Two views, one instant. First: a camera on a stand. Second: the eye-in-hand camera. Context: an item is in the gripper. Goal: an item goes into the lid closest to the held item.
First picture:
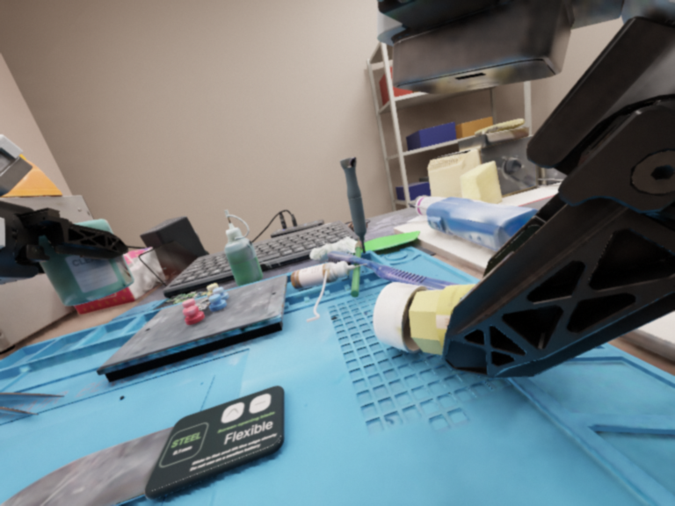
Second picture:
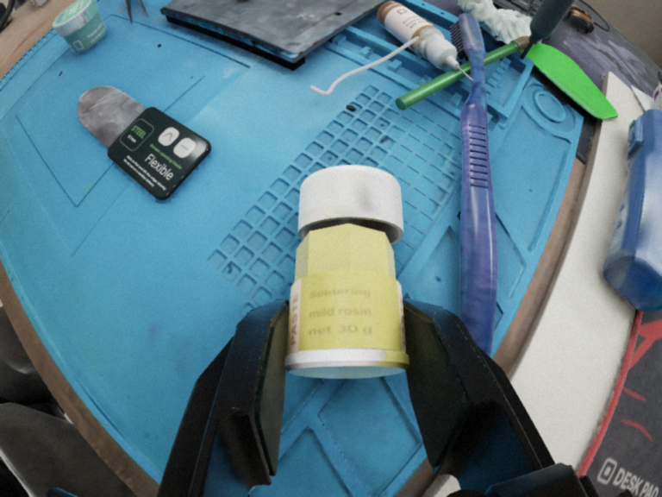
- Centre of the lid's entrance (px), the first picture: [419, 319]
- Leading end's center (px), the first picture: [426, 319]
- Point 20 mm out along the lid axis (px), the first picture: [459, 329]
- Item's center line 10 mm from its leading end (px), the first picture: [445, 320]
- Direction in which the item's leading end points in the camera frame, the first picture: [-0.65, 0.14, 0.75]
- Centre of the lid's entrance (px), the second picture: [350, 236]
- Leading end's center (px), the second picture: [345, 249]
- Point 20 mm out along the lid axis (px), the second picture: [350, 297]
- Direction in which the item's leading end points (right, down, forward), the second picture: [0.00, -0.88, 0.47]
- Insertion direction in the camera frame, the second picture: [0.01, -0.96, 0.28]
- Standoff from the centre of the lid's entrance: 5.1 mm
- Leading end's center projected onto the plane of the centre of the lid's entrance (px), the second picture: [345, 234]
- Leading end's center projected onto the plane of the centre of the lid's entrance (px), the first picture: [416, 317]
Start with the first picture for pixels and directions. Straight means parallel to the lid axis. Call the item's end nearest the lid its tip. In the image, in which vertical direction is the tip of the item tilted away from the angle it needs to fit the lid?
Down
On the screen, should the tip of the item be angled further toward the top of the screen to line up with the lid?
Yes
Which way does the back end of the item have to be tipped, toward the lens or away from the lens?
Away from the lens
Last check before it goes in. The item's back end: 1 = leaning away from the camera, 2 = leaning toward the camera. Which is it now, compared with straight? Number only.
2
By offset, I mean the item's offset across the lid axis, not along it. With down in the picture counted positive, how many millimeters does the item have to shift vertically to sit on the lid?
0.7 mm
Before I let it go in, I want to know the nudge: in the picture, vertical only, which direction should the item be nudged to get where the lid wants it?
Down
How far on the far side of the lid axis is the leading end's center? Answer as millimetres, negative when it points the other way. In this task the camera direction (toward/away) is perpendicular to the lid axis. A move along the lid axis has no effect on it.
-3.0
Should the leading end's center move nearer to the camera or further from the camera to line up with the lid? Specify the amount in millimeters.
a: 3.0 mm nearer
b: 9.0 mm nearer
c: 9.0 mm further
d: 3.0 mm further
d
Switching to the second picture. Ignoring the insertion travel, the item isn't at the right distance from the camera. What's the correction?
Move it farther from the camera.
